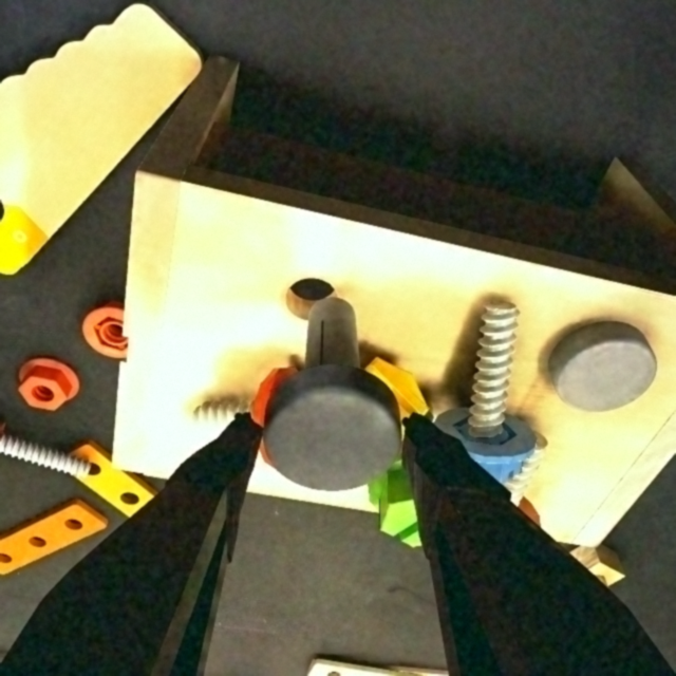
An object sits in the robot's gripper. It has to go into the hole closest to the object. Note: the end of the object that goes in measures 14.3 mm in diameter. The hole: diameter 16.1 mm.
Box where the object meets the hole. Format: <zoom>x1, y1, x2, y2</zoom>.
<zoom>180, 240, 450, 510</zoom>
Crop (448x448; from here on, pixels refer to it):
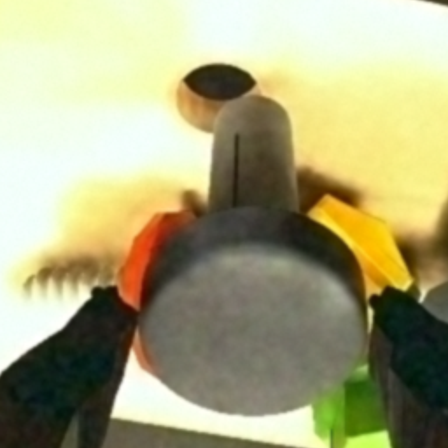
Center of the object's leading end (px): (252, 127)
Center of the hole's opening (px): (219, 100)
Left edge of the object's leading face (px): (213, 126)
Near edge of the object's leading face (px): (253, 93)
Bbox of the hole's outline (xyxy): [175, 63, 261, 134]
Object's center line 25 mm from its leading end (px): (253, 211)
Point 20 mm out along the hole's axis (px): (216, 165)
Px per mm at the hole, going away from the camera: 4.4
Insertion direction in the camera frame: [-0.01, -0.61, 0.79]
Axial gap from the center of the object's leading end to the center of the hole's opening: 9.9 mm
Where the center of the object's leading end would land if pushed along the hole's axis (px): (252, 96)
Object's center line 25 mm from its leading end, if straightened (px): (253, 217)
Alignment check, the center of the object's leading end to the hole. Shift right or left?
Left
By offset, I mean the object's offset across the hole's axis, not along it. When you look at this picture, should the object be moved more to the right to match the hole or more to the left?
left
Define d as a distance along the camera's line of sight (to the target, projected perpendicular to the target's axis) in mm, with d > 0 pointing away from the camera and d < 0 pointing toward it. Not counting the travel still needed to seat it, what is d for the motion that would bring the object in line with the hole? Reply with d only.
1.0
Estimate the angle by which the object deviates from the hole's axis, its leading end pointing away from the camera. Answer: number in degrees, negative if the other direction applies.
3
